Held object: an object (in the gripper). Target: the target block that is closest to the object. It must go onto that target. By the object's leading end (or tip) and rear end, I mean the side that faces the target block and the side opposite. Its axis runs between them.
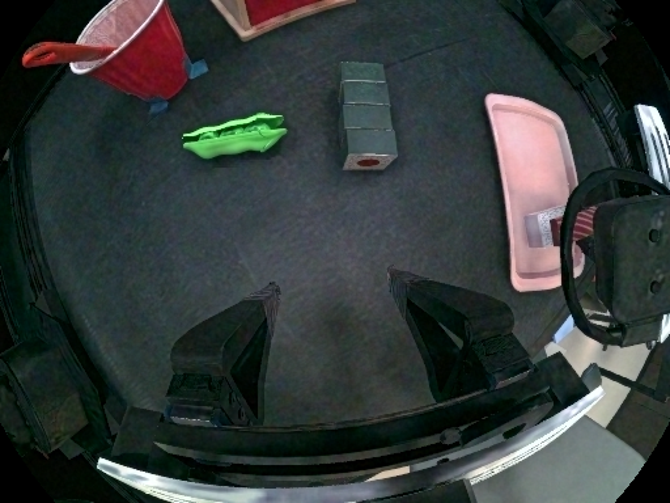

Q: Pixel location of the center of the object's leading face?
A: (574, 225)
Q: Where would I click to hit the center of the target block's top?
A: (559, 225)
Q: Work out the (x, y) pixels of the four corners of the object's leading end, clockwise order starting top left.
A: (548, 219), (591, 206), (595, 229), (552, 246)
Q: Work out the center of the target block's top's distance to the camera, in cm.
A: 32.0 cm
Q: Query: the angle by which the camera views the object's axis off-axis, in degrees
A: 50 deg
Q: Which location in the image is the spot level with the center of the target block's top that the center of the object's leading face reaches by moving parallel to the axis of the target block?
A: (552, 226)
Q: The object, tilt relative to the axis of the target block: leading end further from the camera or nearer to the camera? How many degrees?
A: Further, 7 deg
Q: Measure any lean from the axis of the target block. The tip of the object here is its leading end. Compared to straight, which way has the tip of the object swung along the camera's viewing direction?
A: Away from the camera
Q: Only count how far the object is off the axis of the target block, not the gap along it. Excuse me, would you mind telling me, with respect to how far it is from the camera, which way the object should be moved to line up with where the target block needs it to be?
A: Farther from the camera
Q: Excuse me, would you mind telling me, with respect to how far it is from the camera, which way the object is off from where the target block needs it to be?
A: Too near the camera
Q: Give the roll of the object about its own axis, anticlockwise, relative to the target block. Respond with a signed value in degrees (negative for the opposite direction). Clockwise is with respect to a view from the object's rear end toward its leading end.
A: 0
